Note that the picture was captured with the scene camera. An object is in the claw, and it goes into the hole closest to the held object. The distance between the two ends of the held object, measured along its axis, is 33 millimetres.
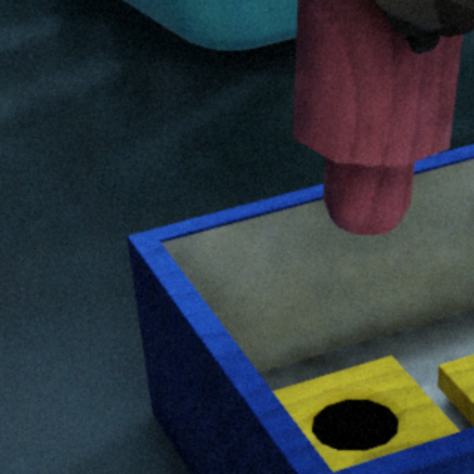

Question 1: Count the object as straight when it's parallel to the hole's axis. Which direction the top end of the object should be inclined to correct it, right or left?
It should be inclined to the left.
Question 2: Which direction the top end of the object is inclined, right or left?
It is inclined to the right.
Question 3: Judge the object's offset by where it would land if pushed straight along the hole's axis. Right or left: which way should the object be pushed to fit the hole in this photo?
It should be pushed to the left.
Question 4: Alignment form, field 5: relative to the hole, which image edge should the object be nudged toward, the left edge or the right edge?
Left edge
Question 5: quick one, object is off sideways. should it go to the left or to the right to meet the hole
to the left
